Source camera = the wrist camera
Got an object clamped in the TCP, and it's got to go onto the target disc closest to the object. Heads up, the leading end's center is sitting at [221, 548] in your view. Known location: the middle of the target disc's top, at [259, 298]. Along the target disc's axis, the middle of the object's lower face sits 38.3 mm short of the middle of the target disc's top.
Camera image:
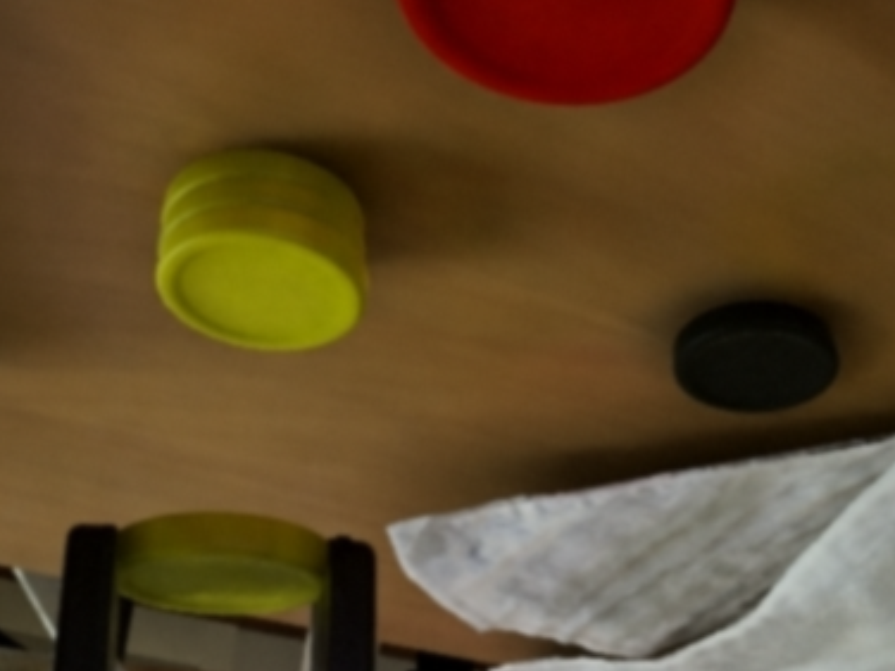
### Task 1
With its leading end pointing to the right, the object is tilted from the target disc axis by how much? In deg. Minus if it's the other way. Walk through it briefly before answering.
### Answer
Leading end at [221, 548]
10 mm back along its center line: [218, 618]
If it were straight, that would be at [210, 617]
The difference has a component of 8.7 px to the right
At about 7.31 px/mm, that's 8.7 / 7.31 = 1.2 mm
Its rear end leans asin(1.2 / 10) = 7° that way, so its leading end points to the left
So: -7
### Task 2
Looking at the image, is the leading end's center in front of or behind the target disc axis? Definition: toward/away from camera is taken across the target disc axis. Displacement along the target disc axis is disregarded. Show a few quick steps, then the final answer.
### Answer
Leading end at [221, 548], target disc at [259, 298]
Gap along the axis ≈ 38.3 mm
Pushed straight on, it lands at [259, 318]
Its miss has a component of 20.2 px away from the viewer
Scale that way ≈ 3.52 px/mm
Offset = 20.2 / 3.52 = 5.7 mm
So: Behind
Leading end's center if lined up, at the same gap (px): [220, 534]
